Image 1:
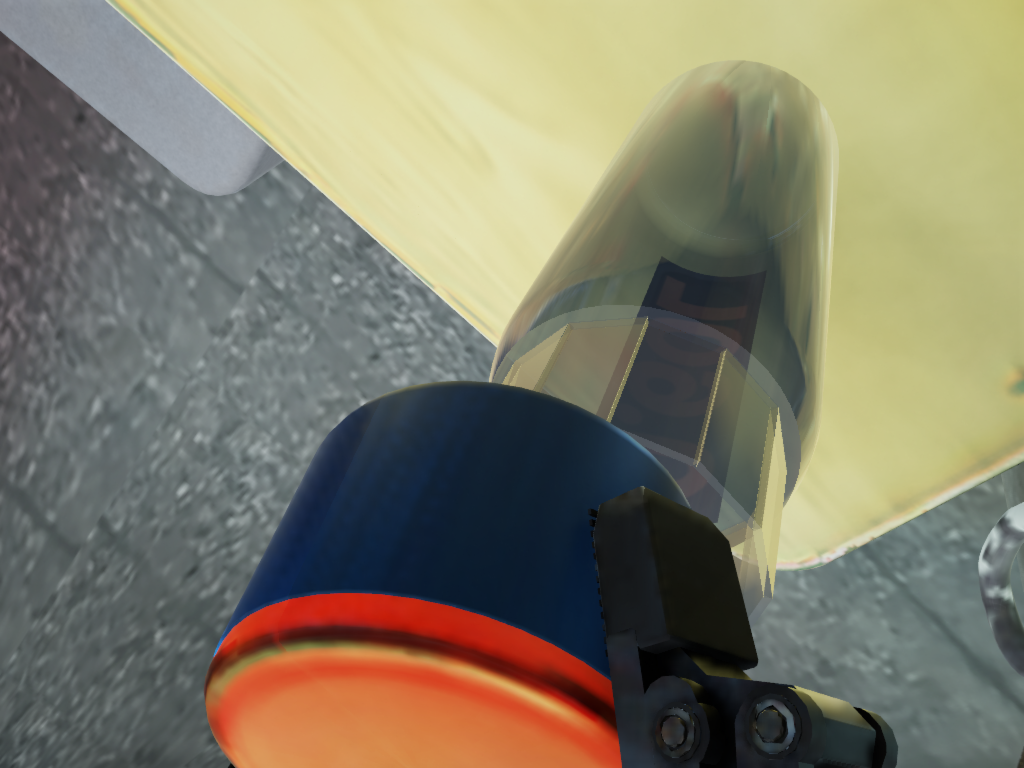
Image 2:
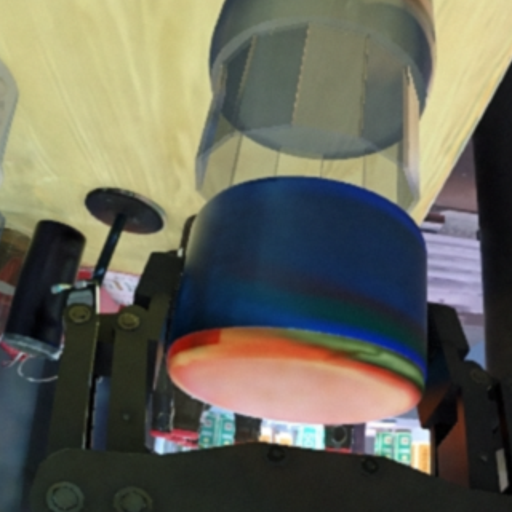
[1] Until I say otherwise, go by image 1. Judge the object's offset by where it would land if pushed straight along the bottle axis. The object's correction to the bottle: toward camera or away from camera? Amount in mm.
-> Away from camera, 4 mm.
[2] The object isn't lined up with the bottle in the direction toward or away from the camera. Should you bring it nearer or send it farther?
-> Farther
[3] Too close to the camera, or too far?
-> Too close.
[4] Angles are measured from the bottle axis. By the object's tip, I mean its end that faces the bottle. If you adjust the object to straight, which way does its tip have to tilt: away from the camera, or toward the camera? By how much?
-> Away from the camera, 3 degrees
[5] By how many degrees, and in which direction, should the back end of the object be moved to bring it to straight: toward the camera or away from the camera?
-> 3°, toward the camera
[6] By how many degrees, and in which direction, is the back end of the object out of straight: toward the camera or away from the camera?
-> 3°, away from the camera
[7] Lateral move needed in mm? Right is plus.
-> 16 mm
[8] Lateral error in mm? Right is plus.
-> -16 mm
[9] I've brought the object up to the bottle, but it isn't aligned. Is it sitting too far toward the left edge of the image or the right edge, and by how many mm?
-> The left edge, 16 mm
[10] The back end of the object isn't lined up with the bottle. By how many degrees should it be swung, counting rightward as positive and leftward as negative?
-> -7°
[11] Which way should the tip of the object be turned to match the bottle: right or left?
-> Right
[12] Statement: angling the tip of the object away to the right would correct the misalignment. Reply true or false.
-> true
